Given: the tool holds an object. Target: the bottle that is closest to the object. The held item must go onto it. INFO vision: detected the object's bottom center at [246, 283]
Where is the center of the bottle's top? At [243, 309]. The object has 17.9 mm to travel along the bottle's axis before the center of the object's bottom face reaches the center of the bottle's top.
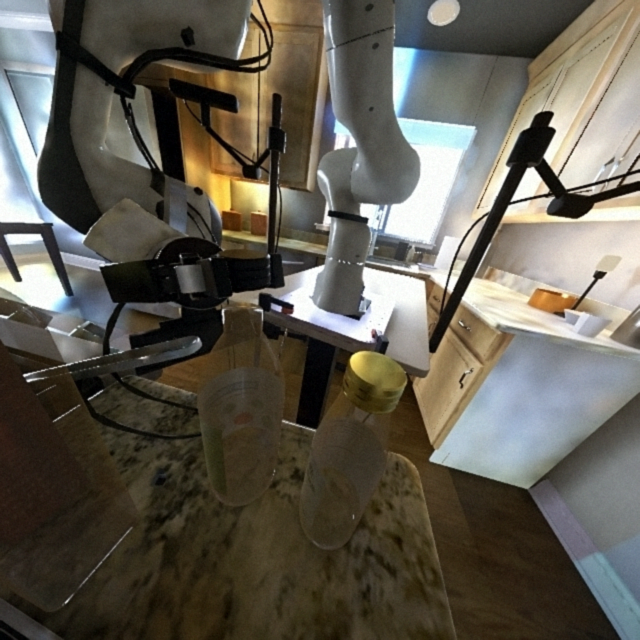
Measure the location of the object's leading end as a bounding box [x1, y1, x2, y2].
[220, 276, 270, 291]

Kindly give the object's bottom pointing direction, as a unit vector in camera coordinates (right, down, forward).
[-0.09, 0.88, 0.46]

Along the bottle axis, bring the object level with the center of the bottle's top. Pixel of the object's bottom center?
[246, 309]

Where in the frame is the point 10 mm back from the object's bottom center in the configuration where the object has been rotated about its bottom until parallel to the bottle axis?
[246, 267]

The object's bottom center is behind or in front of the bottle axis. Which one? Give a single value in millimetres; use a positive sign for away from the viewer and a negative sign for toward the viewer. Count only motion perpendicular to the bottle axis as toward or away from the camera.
+1

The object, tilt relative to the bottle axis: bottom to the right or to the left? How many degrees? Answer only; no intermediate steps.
4 degrees right

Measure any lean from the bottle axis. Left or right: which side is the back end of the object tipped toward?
Left
